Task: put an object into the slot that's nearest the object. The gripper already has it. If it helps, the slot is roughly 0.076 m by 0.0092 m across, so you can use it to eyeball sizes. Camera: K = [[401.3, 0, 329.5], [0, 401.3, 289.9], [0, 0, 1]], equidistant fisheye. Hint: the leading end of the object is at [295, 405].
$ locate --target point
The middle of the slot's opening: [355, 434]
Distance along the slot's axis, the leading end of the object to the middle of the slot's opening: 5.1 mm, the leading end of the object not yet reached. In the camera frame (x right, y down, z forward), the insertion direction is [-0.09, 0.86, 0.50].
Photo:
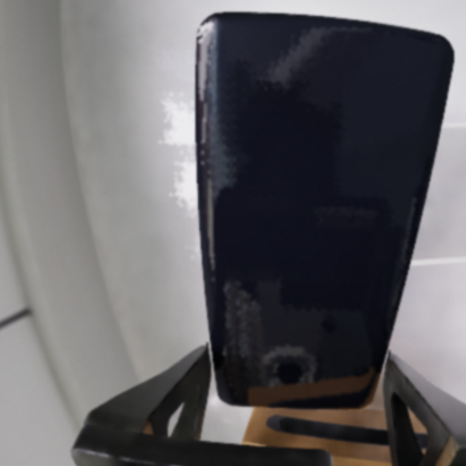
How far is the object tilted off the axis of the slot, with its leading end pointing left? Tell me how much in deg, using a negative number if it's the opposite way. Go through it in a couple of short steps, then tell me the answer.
Leading end at [295, 405]
50 mm back along its center line: [300, 330]
If it were straight, that would be at [299, 322]
The difference has a component of 3.0 px right
At about 2.44 px/mm, that's 3.0 / 2.44 = 1.2 mm
Its tail end leans asin(1.2 / 50) = 1° that way, so its leading end points left
=> +1
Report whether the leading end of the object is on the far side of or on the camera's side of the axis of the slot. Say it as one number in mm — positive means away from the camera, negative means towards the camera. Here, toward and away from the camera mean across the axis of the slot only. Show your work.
Leading end at [295, 405], slot at [355, 434]
Gap along the axis ≈ 5.1 mm
Pushed straight in, it lands at [294, 412]
Its miss has a component of 14.3 px away from the camera
Scale that way ≈ 1.53 px/mm
Offset = 14.3 / 1.53 = 9.3 mm
=> +9.3
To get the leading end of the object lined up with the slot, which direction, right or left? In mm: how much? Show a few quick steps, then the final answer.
Leading end at [295, 405], slot at [355, 434]
Gap along the axis ≈ 5.1 mm
Pushed straight in, it lands at [294, 412]
Its miss has a component of 63.4 px left
Scale that way ≈ 2.06 px/mm
Offset = 63.4 / 2.06 = 30.8 mm
=> 30.8 mm right
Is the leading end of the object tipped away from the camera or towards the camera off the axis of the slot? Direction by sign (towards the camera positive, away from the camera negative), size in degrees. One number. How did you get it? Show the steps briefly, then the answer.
If it were straight, the object would be seen about 43° from end-on
It's seen about 37° from end-on
Its tail end leans 43 - 37 = 6° towards the camera, so its leading end points away from the camera
=> -6
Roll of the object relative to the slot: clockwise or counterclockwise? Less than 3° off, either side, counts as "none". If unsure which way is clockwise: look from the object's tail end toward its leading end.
Counterclockwise
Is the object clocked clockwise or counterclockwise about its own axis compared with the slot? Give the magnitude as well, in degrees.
10° counterclockwise
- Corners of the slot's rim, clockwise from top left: [279, 416], [432, 434], [433, 449], [275, 430]
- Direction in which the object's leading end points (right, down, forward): [-0.10, 0.80, 0.59]
